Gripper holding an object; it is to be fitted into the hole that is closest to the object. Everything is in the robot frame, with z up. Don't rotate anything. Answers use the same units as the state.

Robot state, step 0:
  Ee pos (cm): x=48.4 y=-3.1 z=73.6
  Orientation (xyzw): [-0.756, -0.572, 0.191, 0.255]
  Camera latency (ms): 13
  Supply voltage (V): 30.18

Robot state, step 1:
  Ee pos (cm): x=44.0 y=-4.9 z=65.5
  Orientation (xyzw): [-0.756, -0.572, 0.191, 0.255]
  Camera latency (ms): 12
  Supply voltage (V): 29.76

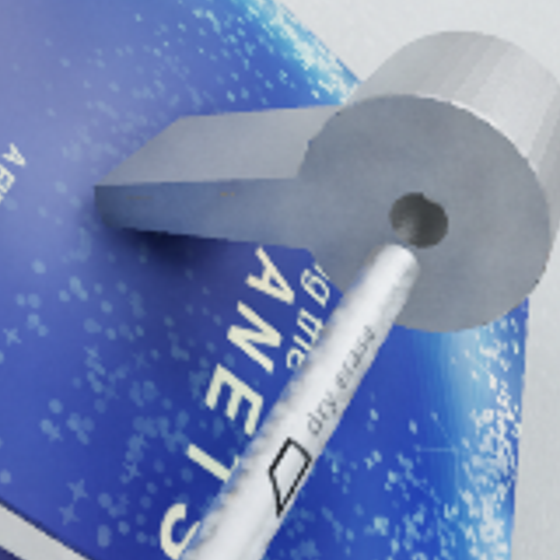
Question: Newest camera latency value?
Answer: 12 ms
